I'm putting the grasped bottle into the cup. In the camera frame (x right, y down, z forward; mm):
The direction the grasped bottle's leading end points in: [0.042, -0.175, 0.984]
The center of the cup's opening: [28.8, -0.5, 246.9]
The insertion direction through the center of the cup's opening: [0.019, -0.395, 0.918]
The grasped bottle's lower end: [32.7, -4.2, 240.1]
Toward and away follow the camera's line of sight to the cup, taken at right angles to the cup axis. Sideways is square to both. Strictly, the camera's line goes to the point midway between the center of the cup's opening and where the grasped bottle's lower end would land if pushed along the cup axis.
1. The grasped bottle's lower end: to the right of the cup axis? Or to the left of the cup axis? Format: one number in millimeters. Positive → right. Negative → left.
6
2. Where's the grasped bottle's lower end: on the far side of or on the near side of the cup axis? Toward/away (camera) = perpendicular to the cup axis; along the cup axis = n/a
Near side
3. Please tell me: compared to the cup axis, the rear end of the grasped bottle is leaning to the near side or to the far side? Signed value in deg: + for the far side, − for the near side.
-13
